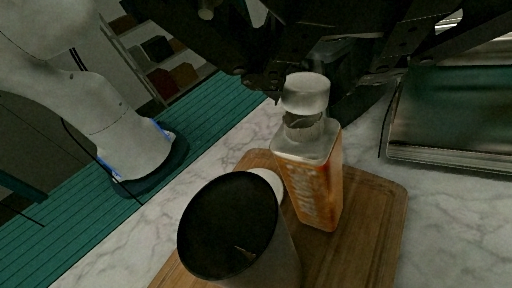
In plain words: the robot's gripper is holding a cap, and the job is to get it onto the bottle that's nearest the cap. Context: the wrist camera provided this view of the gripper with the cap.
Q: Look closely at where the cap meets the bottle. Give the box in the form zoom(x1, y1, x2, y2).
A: zoom(270, 50, 370, 150)
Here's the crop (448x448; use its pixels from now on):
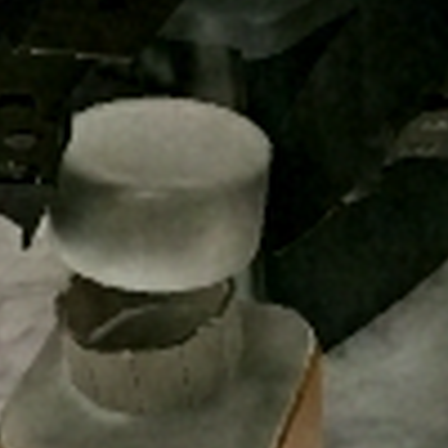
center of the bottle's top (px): x=142, y=294
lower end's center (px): x=150, y=236
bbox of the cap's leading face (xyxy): [46, 186, 257, 296]
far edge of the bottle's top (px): x=132, y=242
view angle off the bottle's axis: 52°
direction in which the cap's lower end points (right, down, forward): [0.06, 0.74, 0.67]
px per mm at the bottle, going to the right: 5.0
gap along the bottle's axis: 8.6 mm
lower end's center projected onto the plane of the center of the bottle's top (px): x=156, y=269
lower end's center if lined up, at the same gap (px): x=135, y=261
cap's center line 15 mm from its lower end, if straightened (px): x=138, y=173
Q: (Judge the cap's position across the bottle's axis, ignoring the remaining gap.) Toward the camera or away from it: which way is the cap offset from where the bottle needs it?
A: Away
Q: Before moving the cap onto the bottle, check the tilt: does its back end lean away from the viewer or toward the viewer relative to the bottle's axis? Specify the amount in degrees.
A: 3° away
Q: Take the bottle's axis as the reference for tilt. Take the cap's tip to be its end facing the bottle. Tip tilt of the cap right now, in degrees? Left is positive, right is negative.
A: +14°
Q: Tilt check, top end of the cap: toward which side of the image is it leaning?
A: Right
